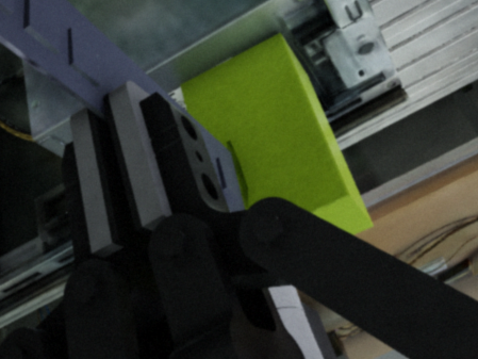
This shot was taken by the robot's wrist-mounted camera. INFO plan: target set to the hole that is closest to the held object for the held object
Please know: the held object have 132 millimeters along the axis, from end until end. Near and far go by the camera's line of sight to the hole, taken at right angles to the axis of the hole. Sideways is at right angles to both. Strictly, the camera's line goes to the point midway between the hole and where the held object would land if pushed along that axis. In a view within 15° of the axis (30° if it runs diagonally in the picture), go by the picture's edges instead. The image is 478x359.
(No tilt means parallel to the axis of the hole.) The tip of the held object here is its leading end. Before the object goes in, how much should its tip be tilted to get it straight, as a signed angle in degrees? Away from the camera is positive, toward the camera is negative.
+5°
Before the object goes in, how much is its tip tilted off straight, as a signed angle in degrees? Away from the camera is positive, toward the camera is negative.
-5°
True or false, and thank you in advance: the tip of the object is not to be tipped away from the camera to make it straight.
False
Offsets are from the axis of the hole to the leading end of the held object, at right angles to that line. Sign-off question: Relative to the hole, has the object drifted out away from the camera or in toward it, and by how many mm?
In toward the camera, 17.3 mm
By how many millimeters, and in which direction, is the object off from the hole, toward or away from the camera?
17.3 mm toward the camera
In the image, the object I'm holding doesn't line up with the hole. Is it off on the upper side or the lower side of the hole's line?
lower
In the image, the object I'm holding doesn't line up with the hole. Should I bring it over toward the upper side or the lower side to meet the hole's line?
upper
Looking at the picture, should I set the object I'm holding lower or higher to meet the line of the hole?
higher
